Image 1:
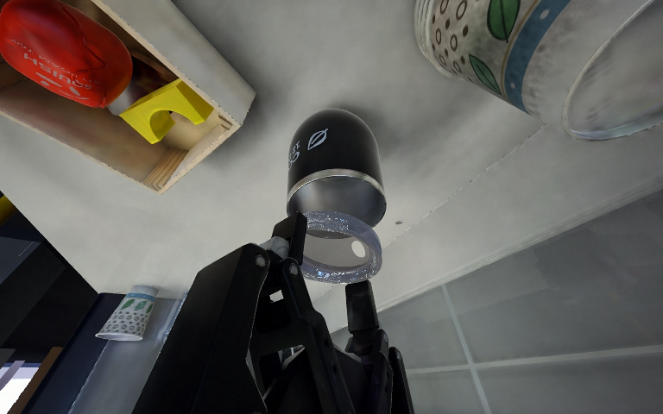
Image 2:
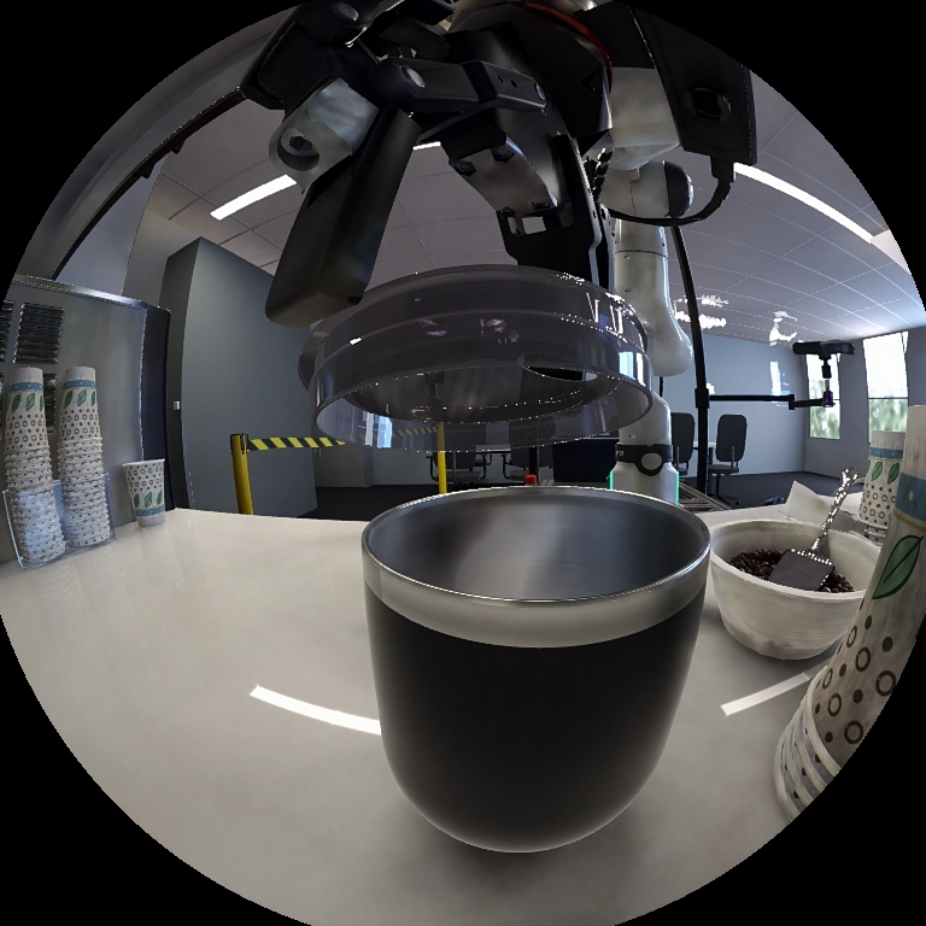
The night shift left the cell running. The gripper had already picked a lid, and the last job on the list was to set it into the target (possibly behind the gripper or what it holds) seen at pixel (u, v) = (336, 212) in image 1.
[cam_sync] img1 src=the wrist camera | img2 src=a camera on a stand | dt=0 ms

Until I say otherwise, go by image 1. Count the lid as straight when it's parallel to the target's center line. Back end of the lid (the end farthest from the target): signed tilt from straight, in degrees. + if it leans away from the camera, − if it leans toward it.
-4.1°
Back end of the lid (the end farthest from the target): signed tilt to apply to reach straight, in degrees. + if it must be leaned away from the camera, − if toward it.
4.1°
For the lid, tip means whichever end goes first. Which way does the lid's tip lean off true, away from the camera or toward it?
Away
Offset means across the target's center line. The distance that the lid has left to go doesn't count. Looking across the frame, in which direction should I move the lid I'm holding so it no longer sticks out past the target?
To the right.
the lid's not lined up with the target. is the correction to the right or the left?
to the right
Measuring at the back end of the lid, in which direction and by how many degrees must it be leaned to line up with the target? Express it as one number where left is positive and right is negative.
-11.0°
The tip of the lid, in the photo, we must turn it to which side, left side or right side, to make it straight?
left
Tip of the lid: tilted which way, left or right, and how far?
11.0° to the right
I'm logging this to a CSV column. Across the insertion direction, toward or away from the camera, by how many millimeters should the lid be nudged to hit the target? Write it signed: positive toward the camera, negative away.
11
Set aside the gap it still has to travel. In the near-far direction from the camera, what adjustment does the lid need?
Move it nearer the camera.
